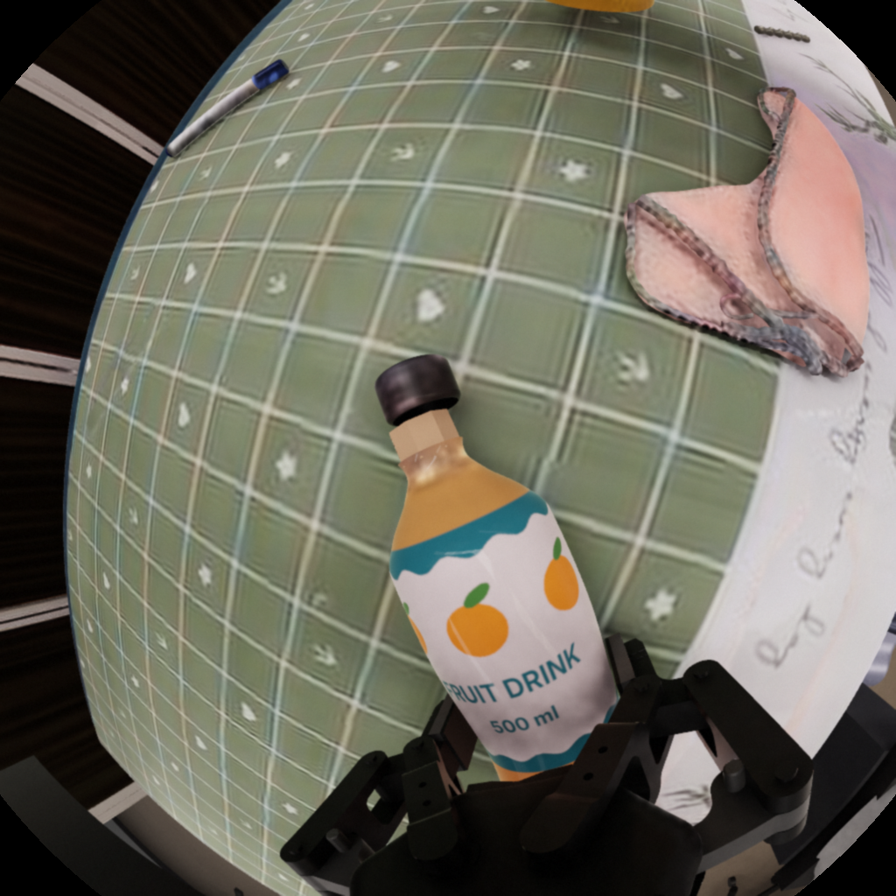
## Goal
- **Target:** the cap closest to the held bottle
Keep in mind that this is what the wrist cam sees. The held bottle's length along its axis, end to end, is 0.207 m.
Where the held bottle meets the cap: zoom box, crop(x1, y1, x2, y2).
crop(300, 310, 560, 570)
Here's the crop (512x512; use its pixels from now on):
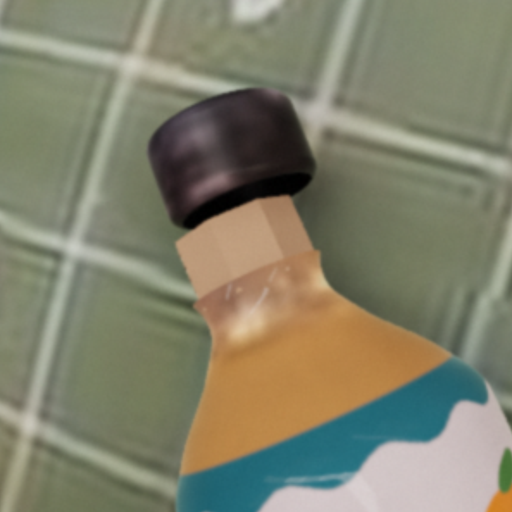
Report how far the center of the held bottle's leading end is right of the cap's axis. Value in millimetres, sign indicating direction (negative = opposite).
-4
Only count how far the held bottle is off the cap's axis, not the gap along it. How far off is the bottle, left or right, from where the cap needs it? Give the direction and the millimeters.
4 mm left
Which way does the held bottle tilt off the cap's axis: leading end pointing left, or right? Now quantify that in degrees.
left, 2.7°
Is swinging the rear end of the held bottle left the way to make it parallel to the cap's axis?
yes
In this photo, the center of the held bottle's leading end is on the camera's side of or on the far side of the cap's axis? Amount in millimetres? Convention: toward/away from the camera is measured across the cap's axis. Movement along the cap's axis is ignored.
far side, 2 mm
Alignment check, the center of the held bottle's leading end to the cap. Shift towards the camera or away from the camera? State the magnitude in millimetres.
towards, 2 mm
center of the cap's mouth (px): (247, 201)
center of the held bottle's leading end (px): (232, 223)
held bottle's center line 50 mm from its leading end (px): (338, 466)
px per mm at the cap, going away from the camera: 1.2
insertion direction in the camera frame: [-0.36, -0.93, 0.11]
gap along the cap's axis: 3 mm
